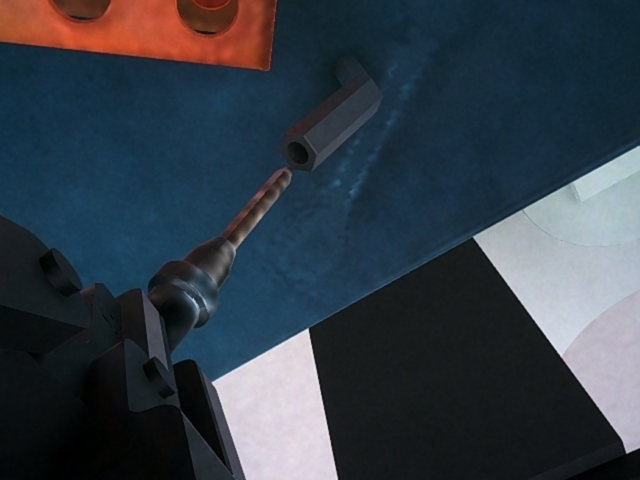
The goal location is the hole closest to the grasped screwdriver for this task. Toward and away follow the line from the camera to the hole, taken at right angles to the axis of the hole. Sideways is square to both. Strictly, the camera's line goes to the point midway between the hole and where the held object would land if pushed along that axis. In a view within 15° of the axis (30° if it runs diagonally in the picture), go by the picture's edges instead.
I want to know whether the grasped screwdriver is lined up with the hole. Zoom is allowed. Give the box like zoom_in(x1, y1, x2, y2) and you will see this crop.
zoom_in(190, 80, 350, 240)
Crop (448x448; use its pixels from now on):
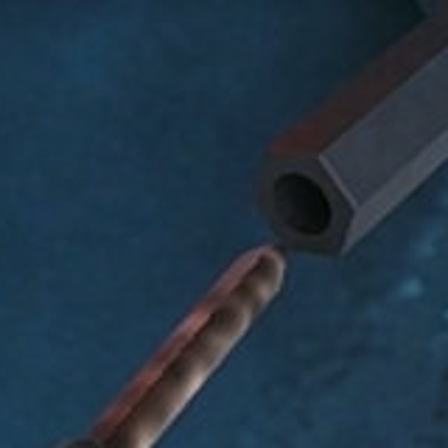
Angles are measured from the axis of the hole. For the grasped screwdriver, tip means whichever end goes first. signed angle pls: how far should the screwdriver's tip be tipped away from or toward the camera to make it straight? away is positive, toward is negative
-7°
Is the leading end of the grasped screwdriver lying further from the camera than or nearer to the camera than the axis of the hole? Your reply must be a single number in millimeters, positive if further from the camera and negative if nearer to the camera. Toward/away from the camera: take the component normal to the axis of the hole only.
-4
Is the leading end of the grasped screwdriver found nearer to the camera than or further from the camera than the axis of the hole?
nearer
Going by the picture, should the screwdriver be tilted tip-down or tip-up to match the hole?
tip-down
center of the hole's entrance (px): (301, 204)
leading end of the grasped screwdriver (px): (276, 252)
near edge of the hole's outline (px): (320, 187)
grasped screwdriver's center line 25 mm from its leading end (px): (147, 405)
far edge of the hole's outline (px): (283, 221)
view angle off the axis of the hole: 45°
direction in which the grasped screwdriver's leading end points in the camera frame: [0.39, -0.57, 0.73]
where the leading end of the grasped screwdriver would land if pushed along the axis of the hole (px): (338, 197)
